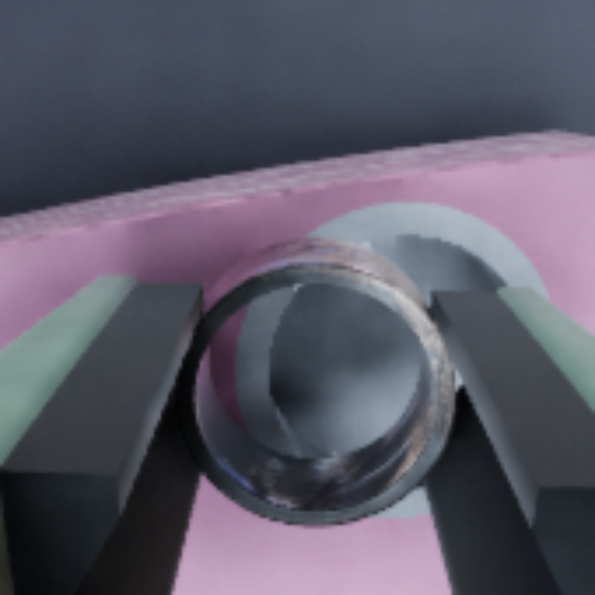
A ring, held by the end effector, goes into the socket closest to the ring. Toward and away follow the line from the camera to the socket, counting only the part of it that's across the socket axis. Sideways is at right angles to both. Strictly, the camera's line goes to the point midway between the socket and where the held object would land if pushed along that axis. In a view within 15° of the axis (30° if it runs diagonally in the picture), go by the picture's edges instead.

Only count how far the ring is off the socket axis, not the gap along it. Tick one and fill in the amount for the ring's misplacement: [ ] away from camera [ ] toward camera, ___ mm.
Toward camera, 8.3 mm
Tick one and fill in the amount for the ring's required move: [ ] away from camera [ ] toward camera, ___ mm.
Away from camera, 8.3 mm
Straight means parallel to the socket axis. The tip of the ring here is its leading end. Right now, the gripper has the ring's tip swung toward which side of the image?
Right
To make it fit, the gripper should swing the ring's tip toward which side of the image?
Left
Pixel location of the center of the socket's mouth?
(403, 369)
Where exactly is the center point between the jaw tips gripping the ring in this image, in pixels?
(314, 380)
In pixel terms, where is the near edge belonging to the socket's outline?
(336, 255)
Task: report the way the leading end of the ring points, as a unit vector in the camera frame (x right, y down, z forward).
[0.04, -0.37, 0.93]
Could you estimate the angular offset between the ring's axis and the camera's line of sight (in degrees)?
18
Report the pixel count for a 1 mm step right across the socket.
8.0
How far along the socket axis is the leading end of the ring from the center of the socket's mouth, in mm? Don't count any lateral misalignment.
3.8 mm
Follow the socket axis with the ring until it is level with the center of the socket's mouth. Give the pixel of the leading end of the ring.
(311, 351)
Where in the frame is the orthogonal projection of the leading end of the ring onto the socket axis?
(410, 378)
